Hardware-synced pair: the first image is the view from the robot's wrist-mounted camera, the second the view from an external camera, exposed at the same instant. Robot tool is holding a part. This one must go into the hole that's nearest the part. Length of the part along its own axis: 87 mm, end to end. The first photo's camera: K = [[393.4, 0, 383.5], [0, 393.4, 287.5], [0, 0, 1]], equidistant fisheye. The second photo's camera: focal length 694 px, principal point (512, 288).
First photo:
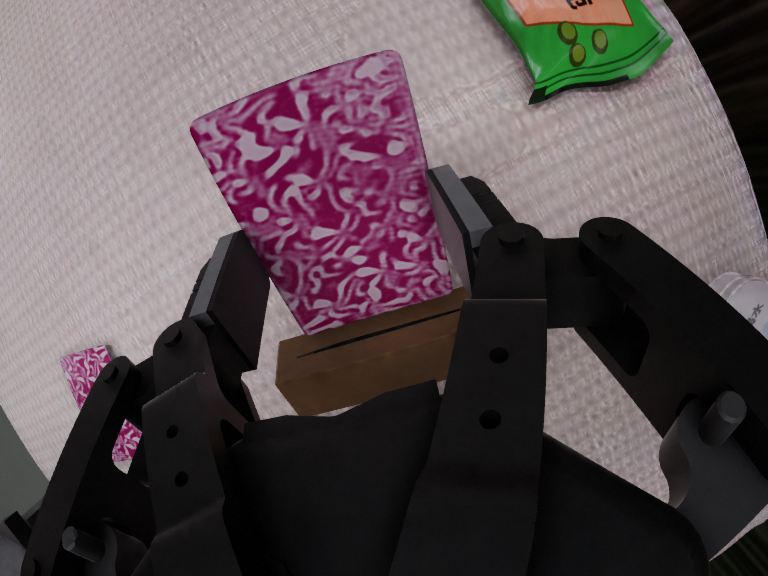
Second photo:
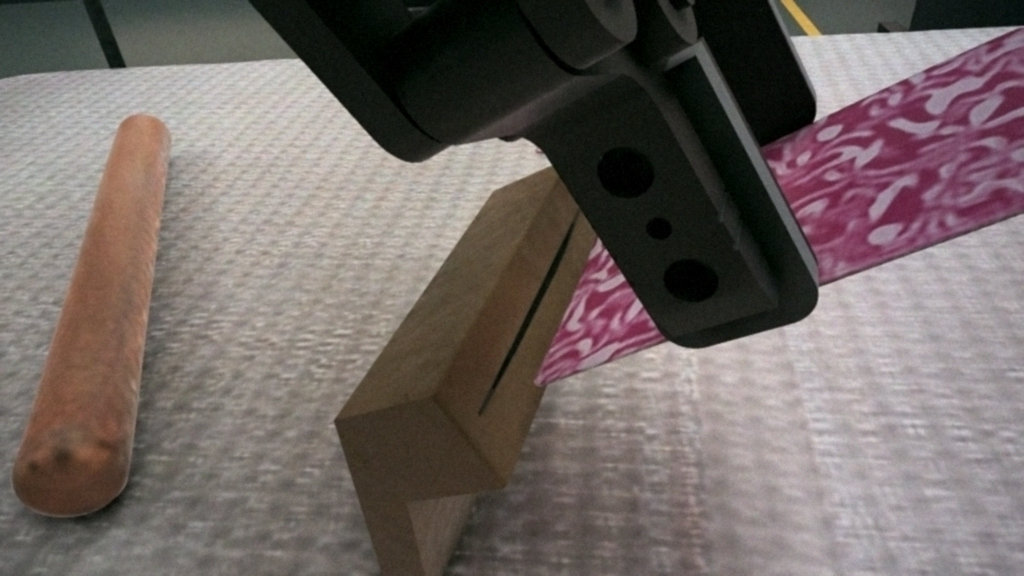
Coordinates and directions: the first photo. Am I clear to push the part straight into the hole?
No. Swing the part's tail end 6° away from the viewer, pivoting on its leading end. Shift the part 2.4 mm toward the viewer. Then guide it straight in.
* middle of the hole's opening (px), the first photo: (385, 330)
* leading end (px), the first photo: (378, 314)
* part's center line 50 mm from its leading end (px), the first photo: (333, 201)
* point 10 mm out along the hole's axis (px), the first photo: (377, 311)
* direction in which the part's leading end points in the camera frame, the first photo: [0.25, 0.69, 0.68]
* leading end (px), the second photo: (571, 296)
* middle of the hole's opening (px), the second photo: (540, 296)
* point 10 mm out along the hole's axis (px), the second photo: (580, 283)
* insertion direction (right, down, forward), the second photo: [-0.79, 0.27, 0.54]
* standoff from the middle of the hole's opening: 6.3 mm
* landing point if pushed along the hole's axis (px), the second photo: (546, 303)
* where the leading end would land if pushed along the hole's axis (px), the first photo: (383, 326)

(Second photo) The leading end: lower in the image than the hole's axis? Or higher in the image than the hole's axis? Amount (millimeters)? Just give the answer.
lower, 1.9 mm

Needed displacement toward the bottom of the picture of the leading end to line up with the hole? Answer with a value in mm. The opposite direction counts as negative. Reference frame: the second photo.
-1.9
